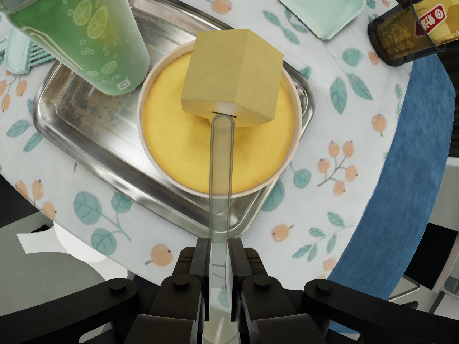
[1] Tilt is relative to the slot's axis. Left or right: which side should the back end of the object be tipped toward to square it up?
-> Left
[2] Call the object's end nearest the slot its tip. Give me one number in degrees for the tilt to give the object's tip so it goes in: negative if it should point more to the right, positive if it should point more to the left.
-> -8.4°
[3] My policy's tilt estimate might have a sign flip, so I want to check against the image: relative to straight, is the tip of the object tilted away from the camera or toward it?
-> The tip is tilted away from the camera.
